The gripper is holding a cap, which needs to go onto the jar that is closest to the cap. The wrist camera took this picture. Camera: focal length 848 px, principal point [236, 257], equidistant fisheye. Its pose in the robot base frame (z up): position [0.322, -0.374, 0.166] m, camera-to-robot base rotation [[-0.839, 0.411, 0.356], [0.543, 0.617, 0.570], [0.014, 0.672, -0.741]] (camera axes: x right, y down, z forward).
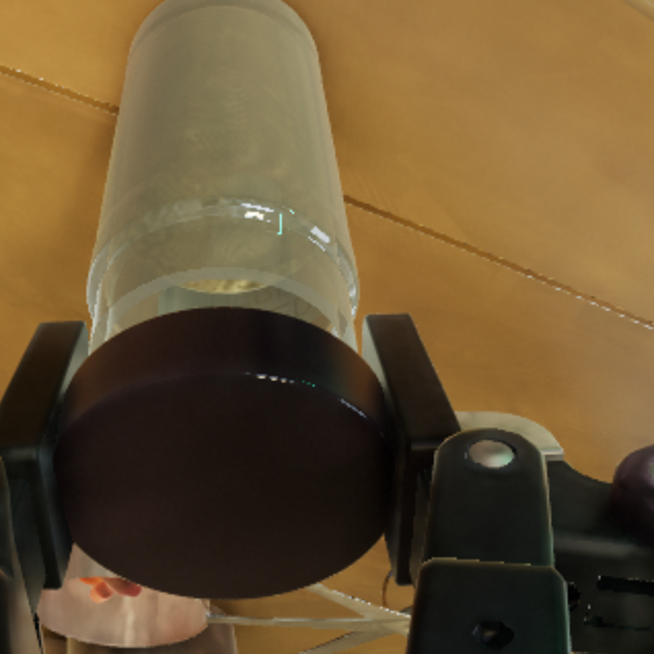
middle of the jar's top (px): [223, 365]
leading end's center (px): [225, 437]
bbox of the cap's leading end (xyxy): [60, 304, 390, 537]
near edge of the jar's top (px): [222, 266]
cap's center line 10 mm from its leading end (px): [224, 493]
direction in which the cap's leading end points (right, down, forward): [-0.01, -0.55, 0.83]
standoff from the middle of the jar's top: 1.25 cm
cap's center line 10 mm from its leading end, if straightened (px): [225, 500]
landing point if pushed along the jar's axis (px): [224, 365]
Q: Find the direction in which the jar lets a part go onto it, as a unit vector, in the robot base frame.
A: [0.00, 0.00, -1.00]
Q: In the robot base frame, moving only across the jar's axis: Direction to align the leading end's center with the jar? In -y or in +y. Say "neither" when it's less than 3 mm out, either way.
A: neither
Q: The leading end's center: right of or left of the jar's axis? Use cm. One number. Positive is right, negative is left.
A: 0.02
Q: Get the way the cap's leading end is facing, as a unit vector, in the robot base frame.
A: [0.07, 0.13, -0.99]
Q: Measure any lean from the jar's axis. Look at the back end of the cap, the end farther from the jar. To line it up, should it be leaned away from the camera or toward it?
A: Away
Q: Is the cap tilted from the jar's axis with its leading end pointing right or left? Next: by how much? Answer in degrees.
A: 0.5 degrees right
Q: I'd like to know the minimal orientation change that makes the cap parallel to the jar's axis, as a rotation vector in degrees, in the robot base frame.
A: [-7, 4, 0]
